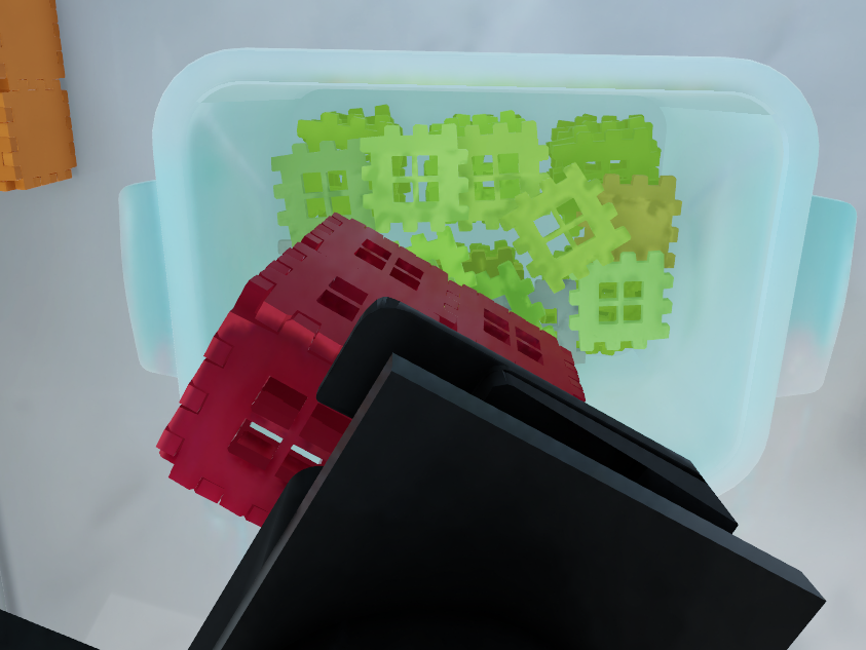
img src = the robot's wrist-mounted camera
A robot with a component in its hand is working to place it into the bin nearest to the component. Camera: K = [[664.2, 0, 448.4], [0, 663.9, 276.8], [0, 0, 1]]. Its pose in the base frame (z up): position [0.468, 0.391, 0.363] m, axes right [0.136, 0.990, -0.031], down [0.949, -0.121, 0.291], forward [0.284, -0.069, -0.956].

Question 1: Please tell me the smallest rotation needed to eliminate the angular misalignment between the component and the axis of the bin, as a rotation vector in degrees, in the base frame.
[-1, 1, 0]

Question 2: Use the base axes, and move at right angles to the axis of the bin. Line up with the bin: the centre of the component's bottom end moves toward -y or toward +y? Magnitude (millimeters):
+y, 23 mm
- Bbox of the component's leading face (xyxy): [274, 208, 569, 449]

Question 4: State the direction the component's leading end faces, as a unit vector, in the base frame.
[0.02, 0.02, -1.00]

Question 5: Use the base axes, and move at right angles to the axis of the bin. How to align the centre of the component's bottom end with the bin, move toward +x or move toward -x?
-x

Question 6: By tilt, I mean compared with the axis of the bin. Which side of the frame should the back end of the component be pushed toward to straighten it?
Right

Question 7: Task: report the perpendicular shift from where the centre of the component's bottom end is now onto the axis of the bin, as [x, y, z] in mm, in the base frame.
[-9.6, 22.8, 0.0]
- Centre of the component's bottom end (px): [420, 334]

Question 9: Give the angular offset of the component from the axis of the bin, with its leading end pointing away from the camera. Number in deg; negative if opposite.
1
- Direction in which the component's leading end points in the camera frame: [0.06, -0.27, 0.96]
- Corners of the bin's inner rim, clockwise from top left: [170, 77], [804, 90], [736, 489], [209, 471]

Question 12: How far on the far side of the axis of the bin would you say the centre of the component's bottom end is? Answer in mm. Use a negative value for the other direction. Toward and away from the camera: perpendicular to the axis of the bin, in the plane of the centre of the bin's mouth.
14
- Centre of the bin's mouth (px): [476, 299]
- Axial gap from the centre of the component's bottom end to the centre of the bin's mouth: 4 mm
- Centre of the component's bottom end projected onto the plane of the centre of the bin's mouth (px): [421, 330]
